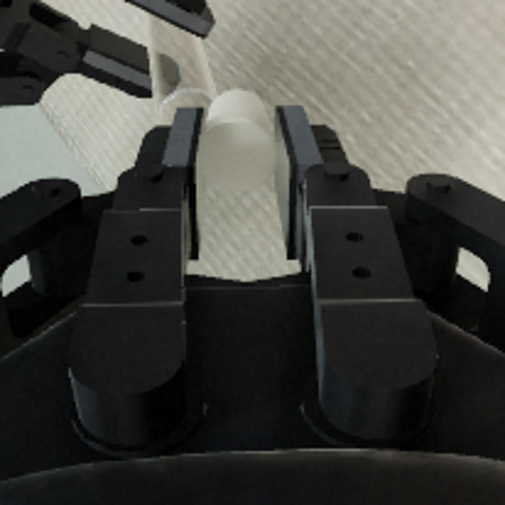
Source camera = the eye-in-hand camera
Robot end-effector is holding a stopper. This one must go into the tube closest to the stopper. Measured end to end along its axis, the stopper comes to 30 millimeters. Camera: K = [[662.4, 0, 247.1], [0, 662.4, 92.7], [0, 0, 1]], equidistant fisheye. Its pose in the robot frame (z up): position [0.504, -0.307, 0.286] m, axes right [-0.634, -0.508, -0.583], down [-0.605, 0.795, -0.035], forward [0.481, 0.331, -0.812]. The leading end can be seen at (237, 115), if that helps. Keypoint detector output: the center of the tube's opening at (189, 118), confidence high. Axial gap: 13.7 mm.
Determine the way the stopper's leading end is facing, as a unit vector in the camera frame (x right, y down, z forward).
[-0.03, -0.30, 0.95]

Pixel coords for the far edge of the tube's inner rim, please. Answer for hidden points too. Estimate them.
(196, 142)

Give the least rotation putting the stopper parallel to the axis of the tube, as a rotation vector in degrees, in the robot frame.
[-3, -13, -4]

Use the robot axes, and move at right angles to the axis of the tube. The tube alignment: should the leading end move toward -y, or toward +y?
+y

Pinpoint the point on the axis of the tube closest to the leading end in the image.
(194, 142)

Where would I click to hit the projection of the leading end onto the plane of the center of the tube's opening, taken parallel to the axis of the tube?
(229, 92)

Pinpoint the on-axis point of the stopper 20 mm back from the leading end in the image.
(238, 141)

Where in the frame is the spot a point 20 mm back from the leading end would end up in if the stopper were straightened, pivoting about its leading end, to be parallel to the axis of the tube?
(250, 155)

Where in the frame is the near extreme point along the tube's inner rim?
(182, 93)

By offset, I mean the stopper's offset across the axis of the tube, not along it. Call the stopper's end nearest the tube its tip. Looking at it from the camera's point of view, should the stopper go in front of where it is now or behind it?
behind

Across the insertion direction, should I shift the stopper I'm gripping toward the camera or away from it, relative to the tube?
I should shift it away from the camera.

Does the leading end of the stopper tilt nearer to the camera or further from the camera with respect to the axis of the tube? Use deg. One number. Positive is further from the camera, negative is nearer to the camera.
13

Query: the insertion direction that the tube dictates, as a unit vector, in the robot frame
[0.82, 0.00, -0.58]

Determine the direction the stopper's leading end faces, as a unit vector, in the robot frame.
[0.66, 0.09, -0.75]

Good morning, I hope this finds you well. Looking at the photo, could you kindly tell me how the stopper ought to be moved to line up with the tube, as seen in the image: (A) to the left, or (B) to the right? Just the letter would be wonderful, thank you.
A

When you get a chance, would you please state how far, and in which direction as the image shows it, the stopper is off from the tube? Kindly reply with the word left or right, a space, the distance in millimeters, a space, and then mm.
right 13.7 mm

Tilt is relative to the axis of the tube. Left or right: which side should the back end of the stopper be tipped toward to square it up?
Right

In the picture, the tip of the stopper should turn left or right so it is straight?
left
